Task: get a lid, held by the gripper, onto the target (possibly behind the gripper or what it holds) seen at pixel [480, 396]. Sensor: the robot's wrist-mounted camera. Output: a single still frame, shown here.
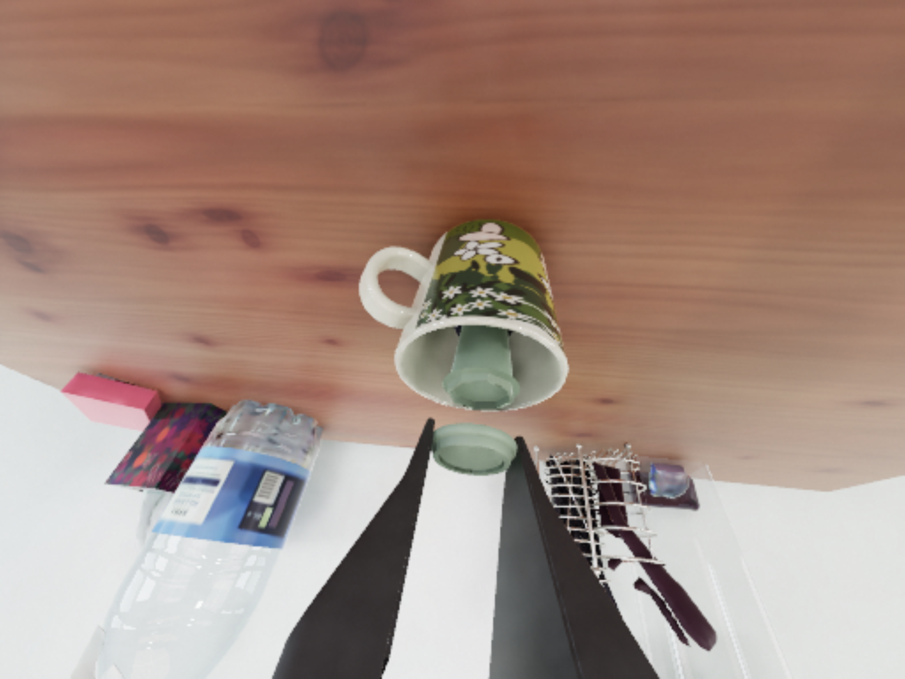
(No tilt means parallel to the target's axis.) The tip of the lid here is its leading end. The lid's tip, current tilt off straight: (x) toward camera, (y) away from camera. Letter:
y

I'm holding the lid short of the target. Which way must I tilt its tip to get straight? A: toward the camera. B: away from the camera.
A

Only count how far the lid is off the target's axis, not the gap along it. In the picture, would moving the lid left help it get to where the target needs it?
No

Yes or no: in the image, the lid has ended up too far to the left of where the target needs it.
Yes
